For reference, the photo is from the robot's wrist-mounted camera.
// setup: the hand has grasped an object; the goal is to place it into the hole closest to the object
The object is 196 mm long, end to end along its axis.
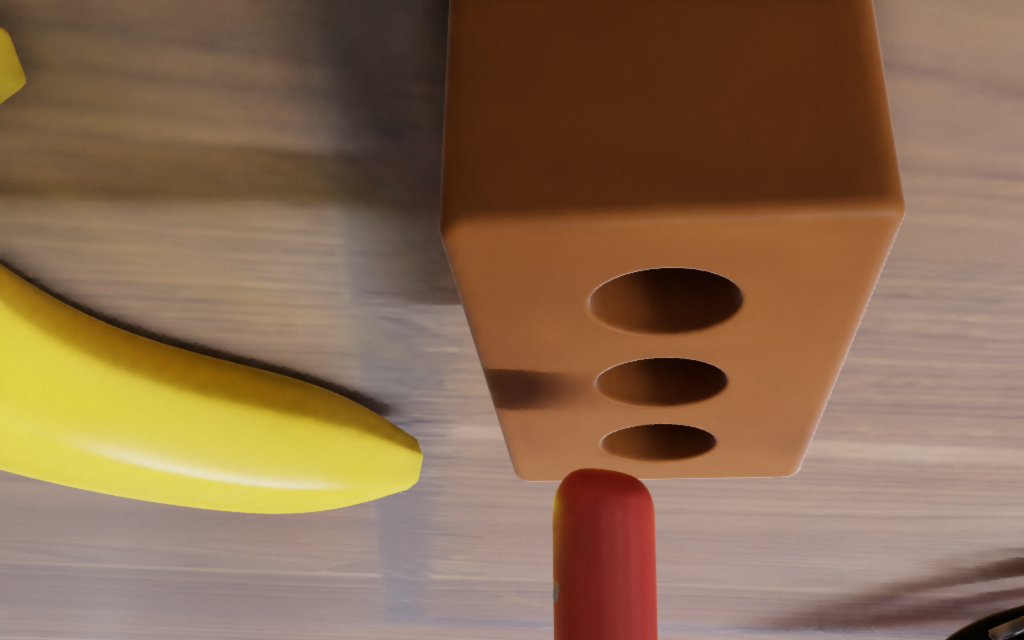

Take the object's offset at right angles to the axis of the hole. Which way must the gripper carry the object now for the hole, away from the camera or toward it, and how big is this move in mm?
Toward the camera, 1.1 mm.
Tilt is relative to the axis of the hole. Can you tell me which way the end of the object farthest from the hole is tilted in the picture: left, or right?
Left
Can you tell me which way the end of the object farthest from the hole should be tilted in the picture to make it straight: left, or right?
Right
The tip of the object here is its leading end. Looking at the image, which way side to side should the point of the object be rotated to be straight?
Left
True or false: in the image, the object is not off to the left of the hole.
False
